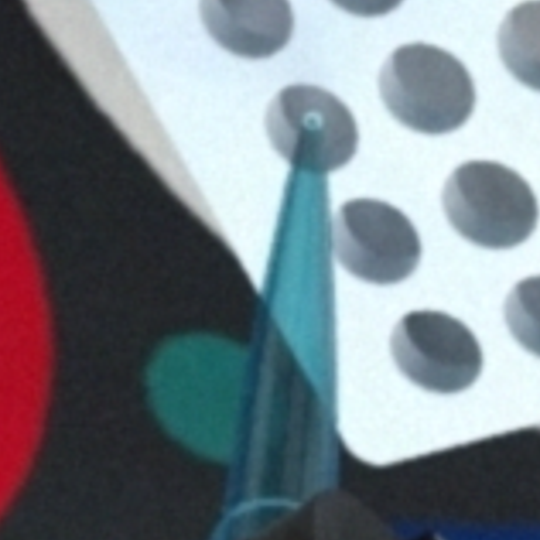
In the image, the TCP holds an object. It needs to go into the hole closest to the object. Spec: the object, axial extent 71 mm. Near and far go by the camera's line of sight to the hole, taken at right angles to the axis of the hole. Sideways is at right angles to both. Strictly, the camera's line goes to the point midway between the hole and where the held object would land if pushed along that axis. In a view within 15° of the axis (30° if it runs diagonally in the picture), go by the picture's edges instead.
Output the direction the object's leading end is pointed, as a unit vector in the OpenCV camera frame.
[0.09, -0.51, 0.86]
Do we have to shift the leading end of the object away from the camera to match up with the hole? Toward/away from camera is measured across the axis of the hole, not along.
Yes
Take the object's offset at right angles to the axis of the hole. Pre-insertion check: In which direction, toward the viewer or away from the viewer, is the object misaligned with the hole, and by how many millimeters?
Toward the viewer, 2 mm
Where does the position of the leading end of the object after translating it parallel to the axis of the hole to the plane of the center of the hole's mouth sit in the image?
(318, 113)
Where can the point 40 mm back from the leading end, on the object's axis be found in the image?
(285, 434)
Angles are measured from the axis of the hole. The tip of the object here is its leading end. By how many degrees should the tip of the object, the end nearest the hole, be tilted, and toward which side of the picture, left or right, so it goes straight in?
15° to the right
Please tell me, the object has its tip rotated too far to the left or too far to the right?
Too far to the left.
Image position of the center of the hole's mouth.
(309, 128)
